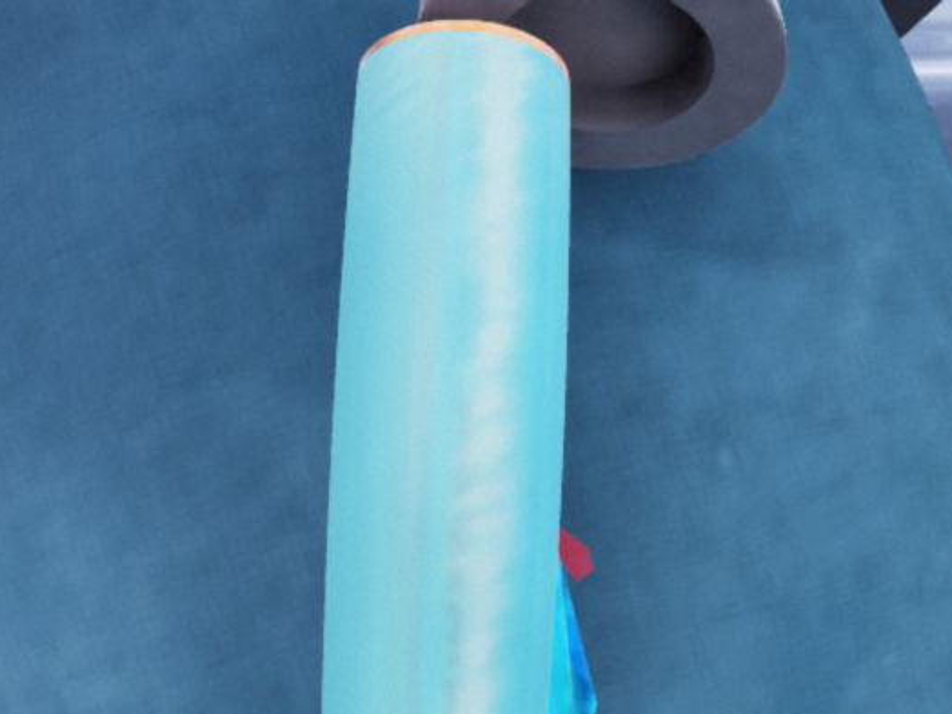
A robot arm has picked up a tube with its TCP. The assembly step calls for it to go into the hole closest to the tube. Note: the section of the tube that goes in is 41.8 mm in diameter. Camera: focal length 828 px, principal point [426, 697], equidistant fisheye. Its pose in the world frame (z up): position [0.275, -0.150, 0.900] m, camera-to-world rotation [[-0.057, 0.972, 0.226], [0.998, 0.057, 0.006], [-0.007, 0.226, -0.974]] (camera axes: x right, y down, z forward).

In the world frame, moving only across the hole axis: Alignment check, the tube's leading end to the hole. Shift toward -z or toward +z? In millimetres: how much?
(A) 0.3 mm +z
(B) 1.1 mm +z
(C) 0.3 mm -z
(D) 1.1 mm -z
B
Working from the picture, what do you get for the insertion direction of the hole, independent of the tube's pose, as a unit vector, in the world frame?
[-0.97, 0.00, -0.26]
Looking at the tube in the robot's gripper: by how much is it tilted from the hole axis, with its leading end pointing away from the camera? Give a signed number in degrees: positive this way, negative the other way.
-12
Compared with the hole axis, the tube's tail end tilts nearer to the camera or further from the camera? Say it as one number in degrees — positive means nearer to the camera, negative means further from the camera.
-12
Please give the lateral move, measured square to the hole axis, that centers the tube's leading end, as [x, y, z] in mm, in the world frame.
[-0.3, 28.1, 1.1]
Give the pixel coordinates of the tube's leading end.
[464, 75]
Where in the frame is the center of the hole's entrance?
[603, 64]
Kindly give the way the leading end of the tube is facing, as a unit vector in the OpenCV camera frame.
[0.05, -0.98, -0.17]
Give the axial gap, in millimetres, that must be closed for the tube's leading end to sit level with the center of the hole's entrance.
6.8 mm
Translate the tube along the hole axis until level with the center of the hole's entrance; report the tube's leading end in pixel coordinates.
[465, 54]
